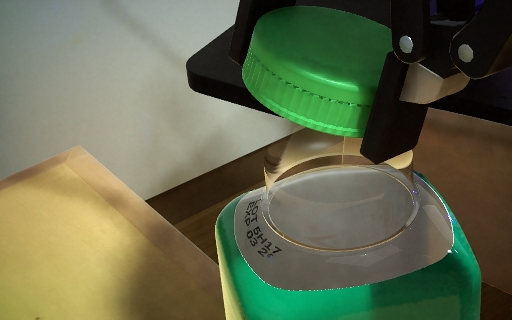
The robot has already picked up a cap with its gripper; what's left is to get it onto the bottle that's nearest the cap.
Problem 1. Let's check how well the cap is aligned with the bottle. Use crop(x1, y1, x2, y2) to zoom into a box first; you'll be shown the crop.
crop(150, 0, 450, 300)
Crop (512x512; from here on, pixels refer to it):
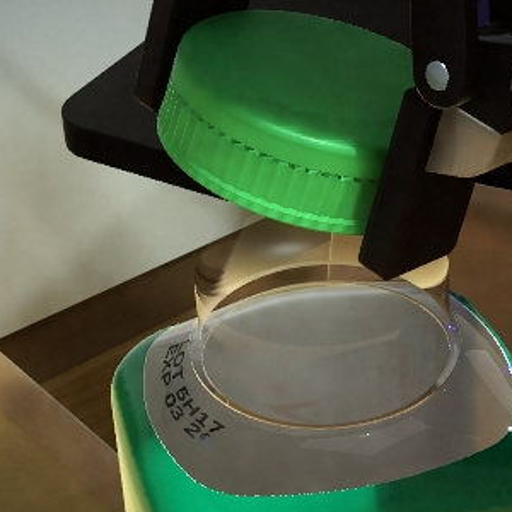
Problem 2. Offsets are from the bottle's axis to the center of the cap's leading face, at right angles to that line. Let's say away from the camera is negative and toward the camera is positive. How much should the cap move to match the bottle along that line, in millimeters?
+1.3 mm
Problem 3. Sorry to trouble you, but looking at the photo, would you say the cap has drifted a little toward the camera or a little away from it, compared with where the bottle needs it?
away
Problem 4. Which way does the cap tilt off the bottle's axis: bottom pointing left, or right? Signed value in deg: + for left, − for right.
17
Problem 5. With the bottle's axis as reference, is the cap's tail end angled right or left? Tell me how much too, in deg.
Right, 17°
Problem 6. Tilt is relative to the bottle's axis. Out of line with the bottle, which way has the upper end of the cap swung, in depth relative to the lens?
Away from the lens
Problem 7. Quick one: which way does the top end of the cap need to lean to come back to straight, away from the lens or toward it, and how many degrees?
Toward the lens, 4°
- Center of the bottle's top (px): (324, 335)
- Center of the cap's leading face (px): (304, 154)
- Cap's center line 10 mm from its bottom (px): (317, 109)
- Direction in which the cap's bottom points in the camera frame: [-0.22, 0.83, 0.51]
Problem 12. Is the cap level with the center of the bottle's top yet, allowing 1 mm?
No
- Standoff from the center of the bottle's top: 43.2 mm
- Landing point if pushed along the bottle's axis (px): (313, 332)
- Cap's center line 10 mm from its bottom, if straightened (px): (302, 110)
